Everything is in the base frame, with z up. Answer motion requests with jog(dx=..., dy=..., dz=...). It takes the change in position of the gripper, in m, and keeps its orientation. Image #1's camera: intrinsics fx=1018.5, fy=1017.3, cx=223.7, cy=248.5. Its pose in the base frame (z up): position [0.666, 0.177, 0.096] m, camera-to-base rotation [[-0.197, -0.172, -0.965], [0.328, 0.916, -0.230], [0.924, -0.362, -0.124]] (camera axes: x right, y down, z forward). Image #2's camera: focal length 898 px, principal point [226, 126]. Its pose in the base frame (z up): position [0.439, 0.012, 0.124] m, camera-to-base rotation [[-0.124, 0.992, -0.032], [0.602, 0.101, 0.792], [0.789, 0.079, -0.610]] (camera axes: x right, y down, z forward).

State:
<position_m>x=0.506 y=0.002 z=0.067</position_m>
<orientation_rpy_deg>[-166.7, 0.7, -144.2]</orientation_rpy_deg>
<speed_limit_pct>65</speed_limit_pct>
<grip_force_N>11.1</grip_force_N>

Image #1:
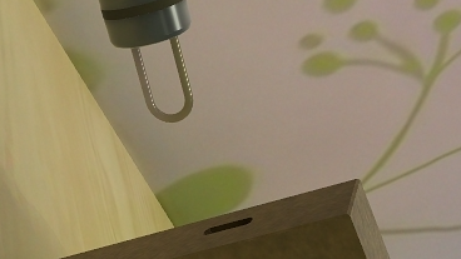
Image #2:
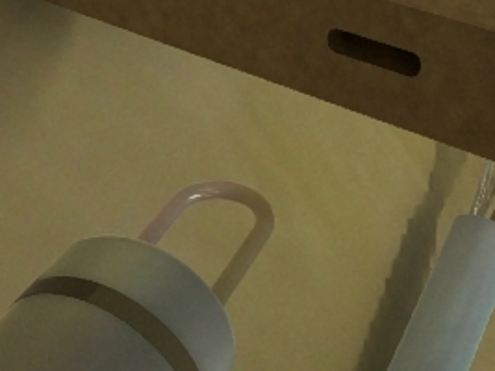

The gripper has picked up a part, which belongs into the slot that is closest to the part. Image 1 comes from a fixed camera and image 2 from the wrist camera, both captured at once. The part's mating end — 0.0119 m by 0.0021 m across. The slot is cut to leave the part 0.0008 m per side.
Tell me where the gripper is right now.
x=0.506 y=0.002 z=0.067
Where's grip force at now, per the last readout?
11.1 N
